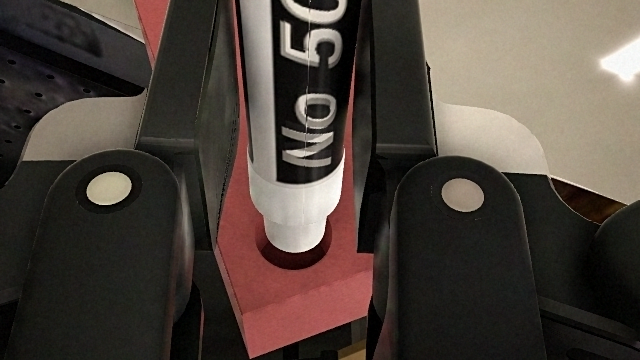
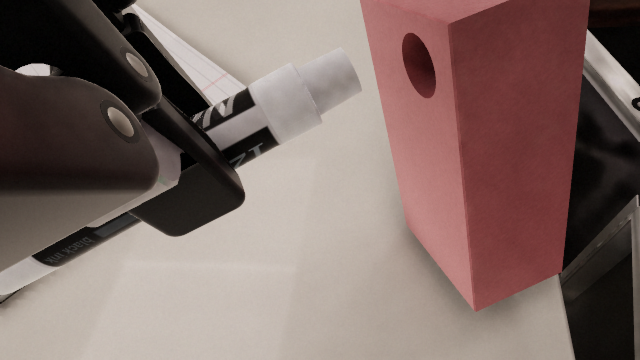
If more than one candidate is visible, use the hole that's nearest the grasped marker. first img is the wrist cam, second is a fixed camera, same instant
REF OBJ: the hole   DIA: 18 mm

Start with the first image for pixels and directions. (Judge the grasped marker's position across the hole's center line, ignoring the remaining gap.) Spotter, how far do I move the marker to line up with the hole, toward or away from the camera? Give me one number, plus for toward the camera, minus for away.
-8 mm
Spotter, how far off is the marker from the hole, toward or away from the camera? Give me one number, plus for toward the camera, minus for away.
+8 mm
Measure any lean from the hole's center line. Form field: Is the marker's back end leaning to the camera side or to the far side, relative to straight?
The back end leans 9.0° to the far side.
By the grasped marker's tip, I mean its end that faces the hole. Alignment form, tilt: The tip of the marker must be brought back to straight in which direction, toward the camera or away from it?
The tip must be brought back 9.0° away from the camera.
